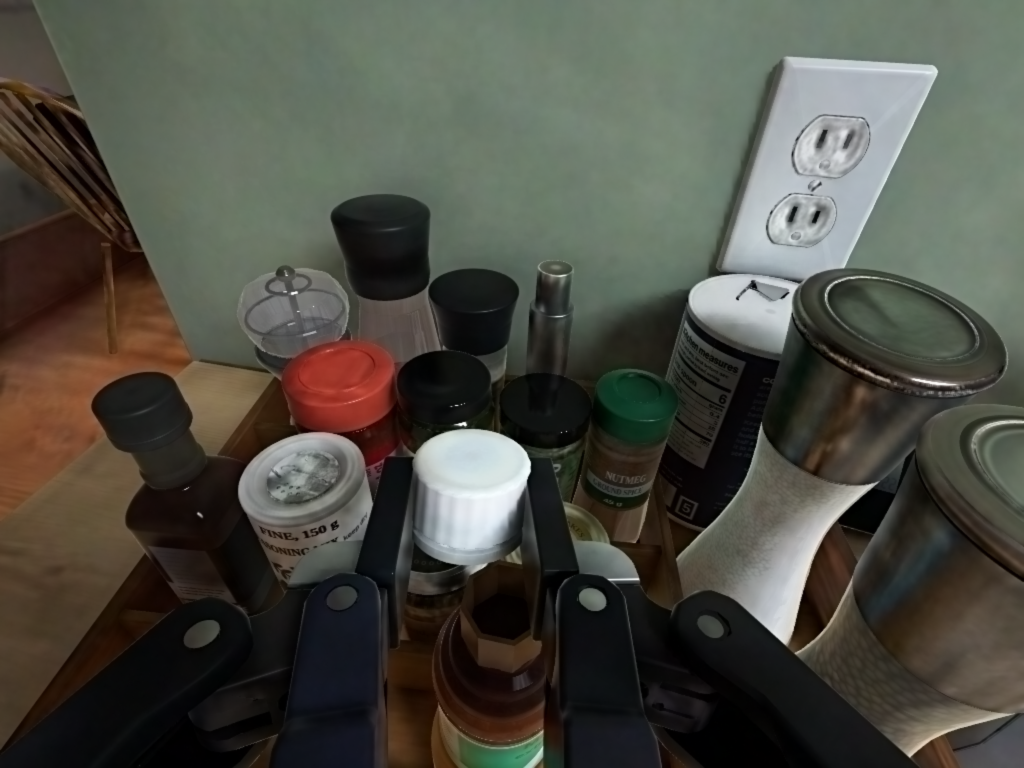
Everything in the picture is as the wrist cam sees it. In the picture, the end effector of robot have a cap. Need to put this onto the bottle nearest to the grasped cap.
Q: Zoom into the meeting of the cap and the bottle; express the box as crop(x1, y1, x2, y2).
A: crop(300, 410, 580, 690)
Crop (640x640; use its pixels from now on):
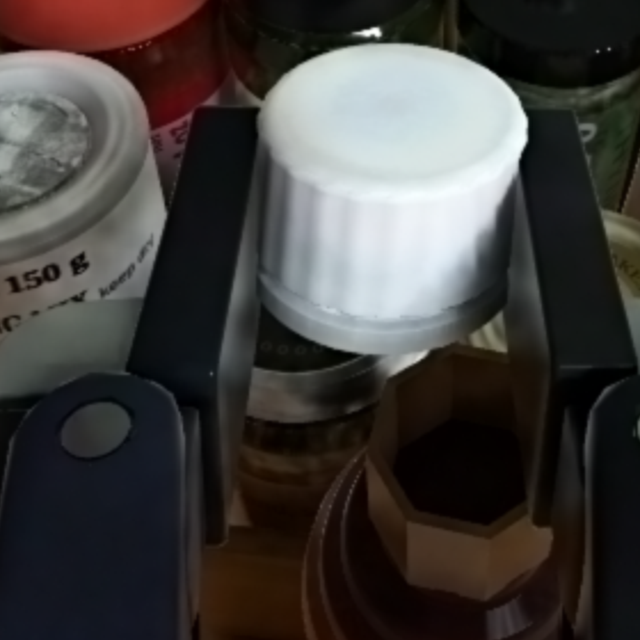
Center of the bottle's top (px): (468, 432)
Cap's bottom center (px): (386, 253)
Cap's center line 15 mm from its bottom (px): (391, 141)
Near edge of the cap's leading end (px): (382, 357)
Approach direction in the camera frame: [-0.03, 0.78, 0.63]
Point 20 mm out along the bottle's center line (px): (473, 338)
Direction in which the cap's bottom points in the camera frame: [-0.08, 0.90, 0.44]
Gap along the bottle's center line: 25.1 mm
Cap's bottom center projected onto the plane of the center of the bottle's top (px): (390, 376)

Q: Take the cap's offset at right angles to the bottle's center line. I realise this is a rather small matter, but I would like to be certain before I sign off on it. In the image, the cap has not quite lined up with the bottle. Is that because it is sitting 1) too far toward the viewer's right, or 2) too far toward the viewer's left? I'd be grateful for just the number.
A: 2

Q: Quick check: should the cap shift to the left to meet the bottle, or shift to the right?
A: It should shift to the right.

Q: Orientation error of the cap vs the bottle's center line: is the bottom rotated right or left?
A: Left

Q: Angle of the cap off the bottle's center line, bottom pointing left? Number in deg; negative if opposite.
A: 3.0

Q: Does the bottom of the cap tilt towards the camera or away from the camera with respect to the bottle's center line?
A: Towards

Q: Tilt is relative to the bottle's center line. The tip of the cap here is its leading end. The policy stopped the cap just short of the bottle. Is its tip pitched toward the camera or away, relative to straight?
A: Its tip is pitched toward the camera.

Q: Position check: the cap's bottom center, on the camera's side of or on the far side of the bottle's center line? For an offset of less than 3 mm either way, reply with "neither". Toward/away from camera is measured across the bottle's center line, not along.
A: Far side
